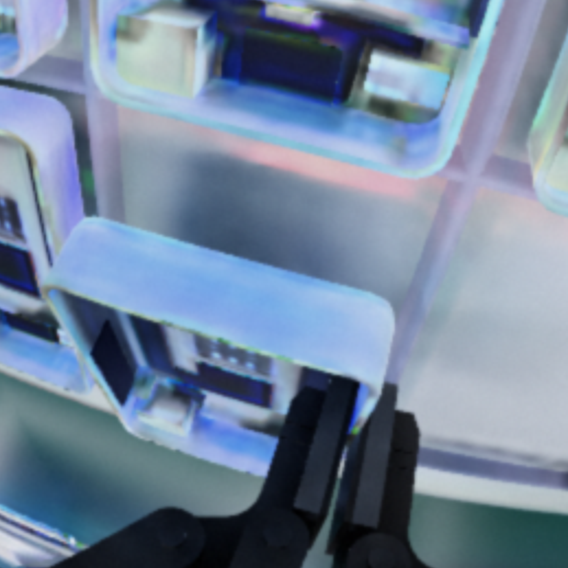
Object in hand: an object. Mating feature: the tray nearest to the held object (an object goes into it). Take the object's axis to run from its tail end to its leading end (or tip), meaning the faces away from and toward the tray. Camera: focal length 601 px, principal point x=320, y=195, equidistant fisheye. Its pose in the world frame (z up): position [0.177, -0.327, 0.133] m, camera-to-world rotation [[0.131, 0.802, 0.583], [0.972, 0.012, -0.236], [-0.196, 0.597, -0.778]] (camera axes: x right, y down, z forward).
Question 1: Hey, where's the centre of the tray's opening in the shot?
x=251, y=317
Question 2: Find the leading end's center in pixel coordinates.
x=236, y=357
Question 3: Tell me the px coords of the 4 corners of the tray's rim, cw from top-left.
x=96, y=96, x=463, y=182, x=355, y=450, x=132, y=388
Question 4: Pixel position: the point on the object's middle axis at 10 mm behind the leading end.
x=224, y=390
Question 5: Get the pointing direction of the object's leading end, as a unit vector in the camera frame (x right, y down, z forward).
[0.24, -0.74, 0.62]
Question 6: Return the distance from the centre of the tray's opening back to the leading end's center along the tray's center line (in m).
0.011
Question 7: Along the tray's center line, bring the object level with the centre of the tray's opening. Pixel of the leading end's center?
x=247, y=325
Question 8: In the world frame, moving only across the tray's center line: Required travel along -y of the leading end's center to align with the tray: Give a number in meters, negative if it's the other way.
-0.002
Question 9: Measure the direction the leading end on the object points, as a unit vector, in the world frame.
[-0.20, 0.08, -0.98]
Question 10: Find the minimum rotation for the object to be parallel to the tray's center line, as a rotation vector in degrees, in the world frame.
[-4, -12, 0]
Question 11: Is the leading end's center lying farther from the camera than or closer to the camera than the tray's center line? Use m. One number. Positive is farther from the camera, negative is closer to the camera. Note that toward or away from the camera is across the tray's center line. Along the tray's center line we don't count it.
+0.004
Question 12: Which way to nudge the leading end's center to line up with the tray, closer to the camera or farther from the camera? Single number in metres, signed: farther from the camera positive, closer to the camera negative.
-0.004
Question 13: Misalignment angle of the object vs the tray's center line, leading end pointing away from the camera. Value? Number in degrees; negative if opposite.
-12
